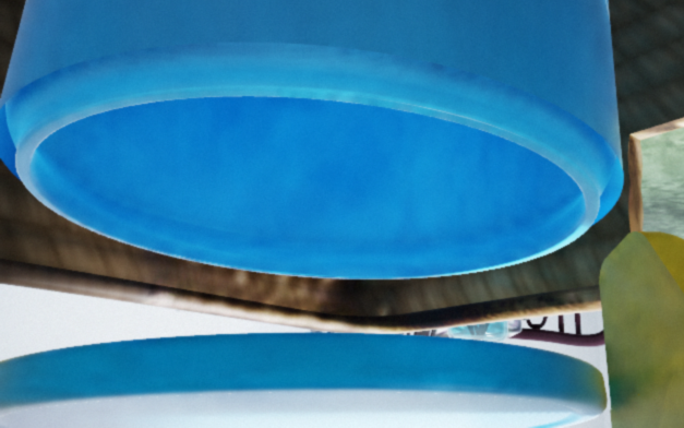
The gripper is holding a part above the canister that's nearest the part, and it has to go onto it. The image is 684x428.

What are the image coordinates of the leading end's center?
(296, 397)
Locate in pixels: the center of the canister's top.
(312, 222)
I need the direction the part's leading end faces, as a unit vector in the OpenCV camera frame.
[-0.02, -0.91, 0.41]
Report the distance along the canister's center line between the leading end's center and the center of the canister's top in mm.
27.7 mm
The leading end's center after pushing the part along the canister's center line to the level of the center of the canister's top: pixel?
(308, 243)
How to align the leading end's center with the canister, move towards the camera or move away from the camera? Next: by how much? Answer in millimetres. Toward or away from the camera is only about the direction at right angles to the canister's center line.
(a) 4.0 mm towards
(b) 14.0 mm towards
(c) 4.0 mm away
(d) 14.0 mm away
b
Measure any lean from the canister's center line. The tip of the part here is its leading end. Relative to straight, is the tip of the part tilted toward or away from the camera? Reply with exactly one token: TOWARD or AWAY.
AWAY
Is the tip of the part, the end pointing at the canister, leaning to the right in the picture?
No
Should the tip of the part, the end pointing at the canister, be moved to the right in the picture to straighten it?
Yes
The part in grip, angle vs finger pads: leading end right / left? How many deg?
left, 1 degree
